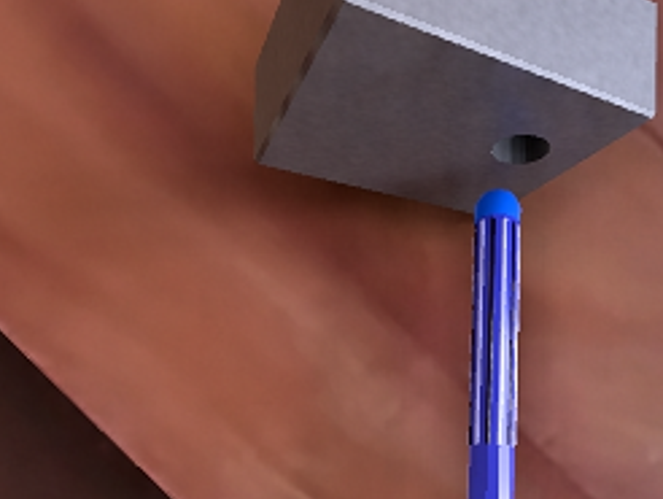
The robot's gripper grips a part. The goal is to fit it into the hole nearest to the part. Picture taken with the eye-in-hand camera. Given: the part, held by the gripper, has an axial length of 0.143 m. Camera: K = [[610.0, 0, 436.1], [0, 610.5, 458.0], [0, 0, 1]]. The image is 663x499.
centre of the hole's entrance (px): [520, 149]
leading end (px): [497, 198]
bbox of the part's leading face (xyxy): [474, 186, 520, 209]
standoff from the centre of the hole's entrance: 4.6 mm
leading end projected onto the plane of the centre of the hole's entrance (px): [498, 167]
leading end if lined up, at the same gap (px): [520, 182]
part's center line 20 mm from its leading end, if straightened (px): [496, 332]

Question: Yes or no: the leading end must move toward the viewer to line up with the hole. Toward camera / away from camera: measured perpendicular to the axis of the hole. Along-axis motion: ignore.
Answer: yes

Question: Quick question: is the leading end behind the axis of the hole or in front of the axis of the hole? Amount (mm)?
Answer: 4.8 mm behind

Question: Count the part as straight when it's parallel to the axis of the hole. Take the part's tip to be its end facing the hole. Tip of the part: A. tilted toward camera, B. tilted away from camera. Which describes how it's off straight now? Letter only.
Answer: B

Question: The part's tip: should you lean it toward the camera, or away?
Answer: toward

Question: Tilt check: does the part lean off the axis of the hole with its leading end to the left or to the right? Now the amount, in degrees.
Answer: 1° right
